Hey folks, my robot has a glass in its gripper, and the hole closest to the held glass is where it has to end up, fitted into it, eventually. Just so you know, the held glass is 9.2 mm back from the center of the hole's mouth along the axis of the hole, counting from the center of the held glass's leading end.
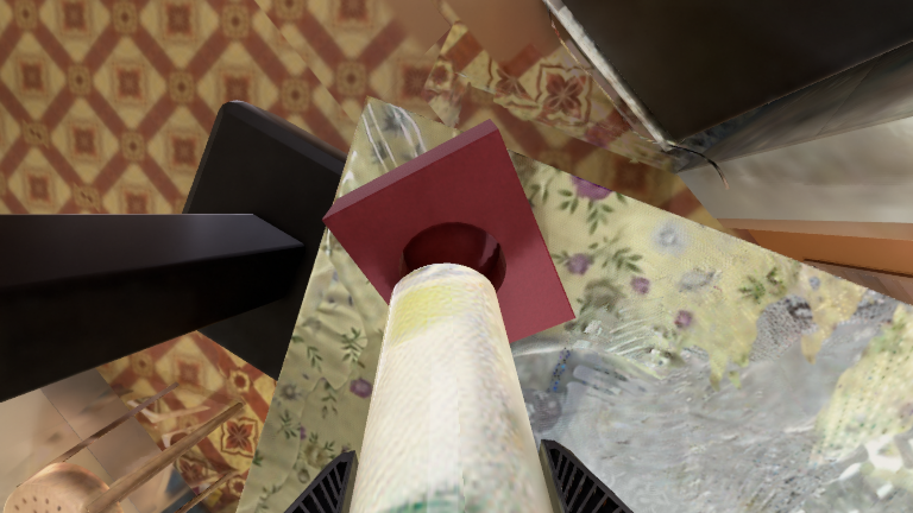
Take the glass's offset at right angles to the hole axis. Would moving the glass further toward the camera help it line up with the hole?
Yes

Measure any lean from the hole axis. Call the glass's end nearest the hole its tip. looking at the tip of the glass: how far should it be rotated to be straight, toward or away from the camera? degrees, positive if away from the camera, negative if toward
+10.3°

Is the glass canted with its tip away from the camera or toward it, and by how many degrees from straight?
Tip toward the camera, 10.3°

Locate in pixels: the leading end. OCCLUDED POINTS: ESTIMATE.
(443, 299)

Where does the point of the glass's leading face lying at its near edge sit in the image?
(441, 261)

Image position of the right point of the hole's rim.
(506, 269)

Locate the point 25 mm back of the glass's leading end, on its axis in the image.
(445, 338)

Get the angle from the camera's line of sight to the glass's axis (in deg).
48.0

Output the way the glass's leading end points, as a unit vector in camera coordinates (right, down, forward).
[-0.05, -0.65, 0.76]

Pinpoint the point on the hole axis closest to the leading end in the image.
(453, 280)

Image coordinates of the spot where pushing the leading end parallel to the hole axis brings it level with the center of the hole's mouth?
(443, 288)
